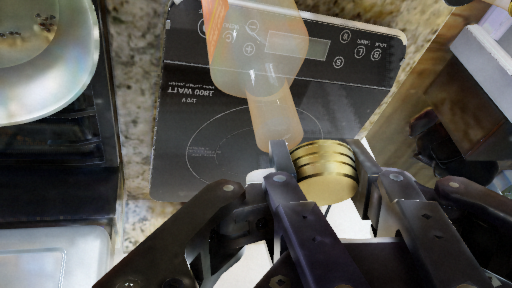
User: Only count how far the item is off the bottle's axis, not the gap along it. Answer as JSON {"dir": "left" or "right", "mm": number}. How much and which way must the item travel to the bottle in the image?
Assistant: {"dir": "left", "mm": 15}

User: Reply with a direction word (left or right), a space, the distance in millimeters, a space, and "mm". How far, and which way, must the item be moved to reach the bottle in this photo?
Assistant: left 15 mm

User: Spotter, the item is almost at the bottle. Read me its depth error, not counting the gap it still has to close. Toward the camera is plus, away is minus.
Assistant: +8 mm

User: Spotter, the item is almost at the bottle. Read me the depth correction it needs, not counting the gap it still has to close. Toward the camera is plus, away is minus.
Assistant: -8 mm

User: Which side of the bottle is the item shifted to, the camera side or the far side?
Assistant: The camera side, 8 mm.

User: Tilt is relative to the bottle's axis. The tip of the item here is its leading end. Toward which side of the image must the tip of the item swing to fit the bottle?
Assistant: Left
